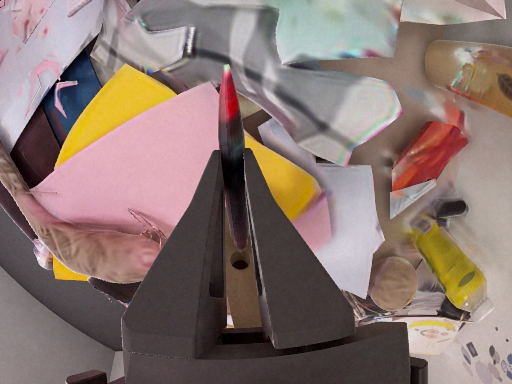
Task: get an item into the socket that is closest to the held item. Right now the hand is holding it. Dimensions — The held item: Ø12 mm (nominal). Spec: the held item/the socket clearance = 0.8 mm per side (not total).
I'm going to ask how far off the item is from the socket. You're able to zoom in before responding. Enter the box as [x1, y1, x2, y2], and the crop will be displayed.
[200, 200, 300, 300]
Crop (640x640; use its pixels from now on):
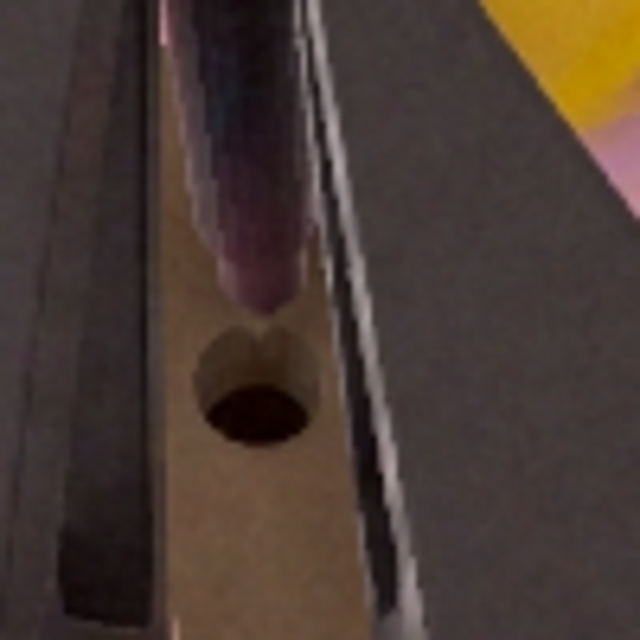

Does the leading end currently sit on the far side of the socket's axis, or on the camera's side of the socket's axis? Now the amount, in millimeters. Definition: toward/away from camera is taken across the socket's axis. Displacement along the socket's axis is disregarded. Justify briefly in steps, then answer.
Leading end at (266, 311), socket at (258, 384)
Gap along the axis ≈ 0.2 mm
Pushed straight in, it lands at (266, 311)
Its miss has a component of 72.3 px away from the camera
Scale that way ≈ 9.02 px/mm
Offset = 72.3 / 9.02 = 8.0 mm
Answer: 8.0 mm to the far side

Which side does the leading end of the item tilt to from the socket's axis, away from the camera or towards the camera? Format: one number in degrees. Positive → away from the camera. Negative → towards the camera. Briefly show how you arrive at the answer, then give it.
If it were straight, the item would be seen about 18° from end-on
It's seen about 32° from end-on
Its tail end leans 32 - 18 = 14° away from the camera, so its leading end points towards the camera
Answer: -14

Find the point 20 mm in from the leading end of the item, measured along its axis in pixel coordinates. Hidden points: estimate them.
(255, 202)

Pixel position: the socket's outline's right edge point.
(324, 385)

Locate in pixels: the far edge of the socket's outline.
(259, 322)

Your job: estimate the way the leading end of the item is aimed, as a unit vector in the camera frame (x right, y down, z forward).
[0.01, 0.71, 0.70]

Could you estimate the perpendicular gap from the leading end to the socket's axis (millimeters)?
8.0
